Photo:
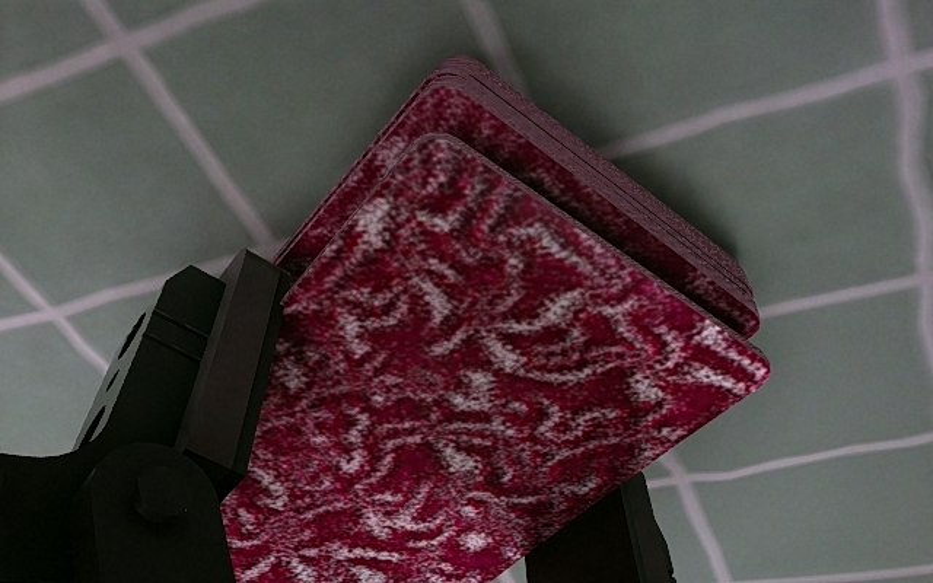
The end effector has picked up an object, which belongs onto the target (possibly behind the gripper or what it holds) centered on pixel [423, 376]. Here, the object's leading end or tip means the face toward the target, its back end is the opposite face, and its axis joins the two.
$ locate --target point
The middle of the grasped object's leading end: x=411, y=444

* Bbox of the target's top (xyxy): [140, 68, 775, 558]
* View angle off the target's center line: 48°

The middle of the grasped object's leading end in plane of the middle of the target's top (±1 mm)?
No
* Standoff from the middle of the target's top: 13 mm
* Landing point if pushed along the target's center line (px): x=423, y=376

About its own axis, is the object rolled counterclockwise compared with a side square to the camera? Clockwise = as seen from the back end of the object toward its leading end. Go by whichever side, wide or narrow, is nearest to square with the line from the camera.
No

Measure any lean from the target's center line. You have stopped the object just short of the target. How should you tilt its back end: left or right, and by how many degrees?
Left, 7°

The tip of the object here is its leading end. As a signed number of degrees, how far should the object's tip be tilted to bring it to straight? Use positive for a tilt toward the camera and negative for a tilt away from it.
+5°

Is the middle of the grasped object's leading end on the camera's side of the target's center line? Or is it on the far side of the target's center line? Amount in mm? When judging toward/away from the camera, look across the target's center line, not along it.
0 mm

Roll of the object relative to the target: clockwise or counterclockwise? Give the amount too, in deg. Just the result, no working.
0°
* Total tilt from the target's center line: 9°
